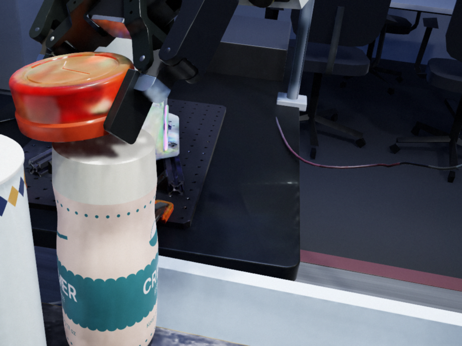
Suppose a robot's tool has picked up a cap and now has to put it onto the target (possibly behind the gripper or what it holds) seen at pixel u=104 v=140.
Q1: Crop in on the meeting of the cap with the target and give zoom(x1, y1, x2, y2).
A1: zoom(0, 10, 260, 270)
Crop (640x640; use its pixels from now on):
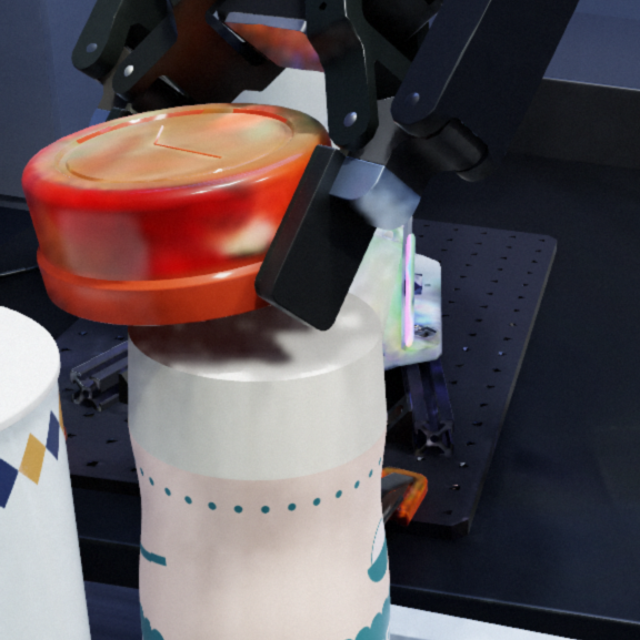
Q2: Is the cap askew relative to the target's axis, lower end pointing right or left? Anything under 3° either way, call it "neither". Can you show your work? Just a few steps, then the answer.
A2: Lower end at [205, 260]
30 mm back along its center line: [179, 145]
If it were straight, that would be at [198, 144]
The difference has a component of 19.1 px left
At about 4.36 px/mm, that's 19.1 / 4.36 = 4.4 mm
Its top leans asin(4.4 / 30) = 8° that way, so its lower end points right
Answer: Right
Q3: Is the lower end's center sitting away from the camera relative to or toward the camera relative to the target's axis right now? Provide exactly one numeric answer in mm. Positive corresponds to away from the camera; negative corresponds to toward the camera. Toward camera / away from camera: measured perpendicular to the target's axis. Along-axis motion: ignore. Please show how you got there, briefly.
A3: Lower end at [205, 260], target at [257, 322]
Gap along the axis ≈ 13.0 mm
Pushed straight on, it lands at [207, 306]
Its miss has a component of 16.6 px away from the camera
Scale that way ≈ 1.67 px/mm
Offset = 16.6 / 1.67 = 9.9 mm
Answer: +9.9
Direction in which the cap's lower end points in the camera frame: [0.05, 0.87, 0.50]
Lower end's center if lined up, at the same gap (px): [255, 275]
